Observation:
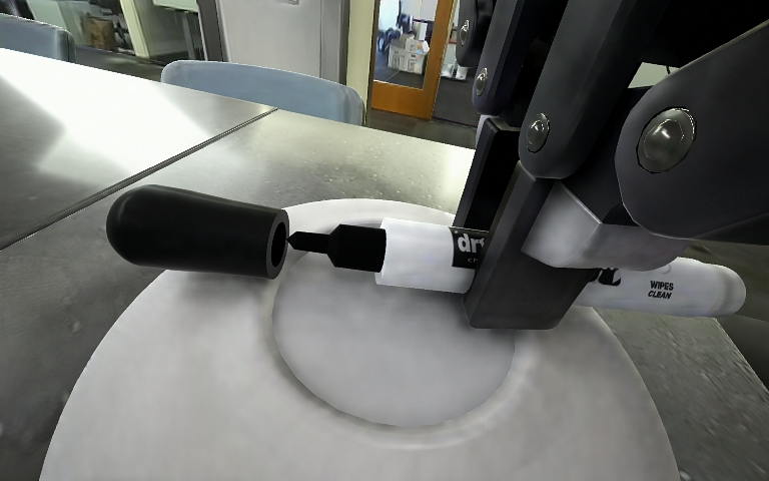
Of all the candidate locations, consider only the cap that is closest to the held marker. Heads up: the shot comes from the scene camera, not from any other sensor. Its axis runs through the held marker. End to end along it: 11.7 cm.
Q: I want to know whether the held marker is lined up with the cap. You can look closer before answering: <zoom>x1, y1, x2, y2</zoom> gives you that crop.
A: <zoom>200, 110, 430, 340</zoom>
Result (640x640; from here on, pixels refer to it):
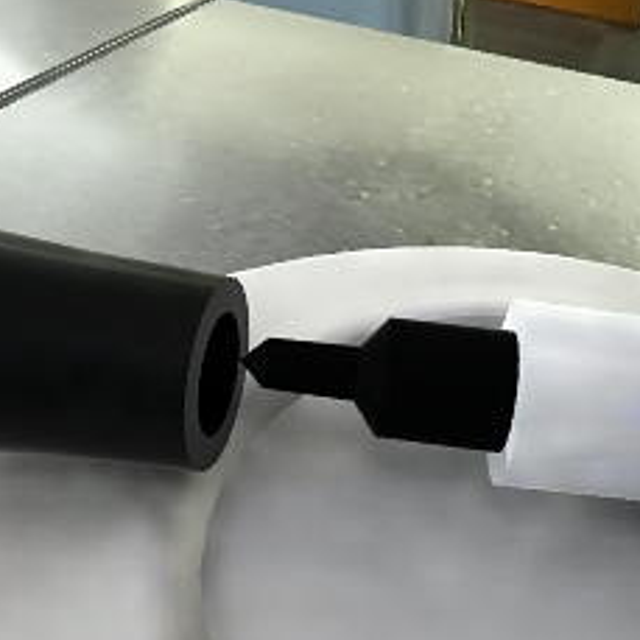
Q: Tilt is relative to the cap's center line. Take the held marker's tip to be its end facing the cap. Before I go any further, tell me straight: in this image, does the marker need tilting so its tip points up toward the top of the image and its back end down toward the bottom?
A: Yes
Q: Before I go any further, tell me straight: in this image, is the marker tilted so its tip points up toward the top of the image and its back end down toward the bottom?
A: No
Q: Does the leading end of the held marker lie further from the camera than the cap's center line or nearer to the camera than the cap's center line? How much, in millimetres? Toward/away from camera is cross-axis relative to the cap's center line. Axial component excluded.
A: 6.0 mm nearer
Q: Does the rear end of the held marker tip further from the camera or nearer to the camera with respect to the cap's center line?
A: further
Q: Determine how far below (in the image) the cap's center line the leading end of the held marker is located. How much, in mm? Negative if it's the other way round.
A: -1.4
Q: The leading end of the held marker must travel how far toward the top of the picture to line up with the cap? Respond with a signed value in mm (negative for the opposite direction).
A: -1.4
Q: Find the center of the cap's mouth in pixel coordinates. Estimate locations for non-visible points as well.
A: [219, 374]
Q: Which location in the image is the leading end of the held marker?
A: [239, 359]
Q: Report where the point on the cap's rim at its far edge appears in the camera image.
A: [236, 376]
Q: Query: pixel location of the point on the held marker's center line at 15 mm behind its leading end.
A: [432, 382]
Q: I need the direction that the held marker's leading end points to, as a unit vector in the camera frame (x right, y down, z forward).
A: [-0.97, -0.12, -0.19]
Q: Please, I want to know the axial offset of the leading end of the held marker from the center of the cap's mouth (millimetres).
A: 3.0
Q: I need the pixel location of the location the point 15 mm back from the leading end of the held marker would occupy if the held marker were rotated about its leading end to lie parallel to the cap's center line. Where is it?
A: [432, 388]
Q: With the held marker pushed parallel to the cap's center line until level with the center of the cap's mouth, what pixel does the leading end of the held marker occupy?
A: [200, 353]
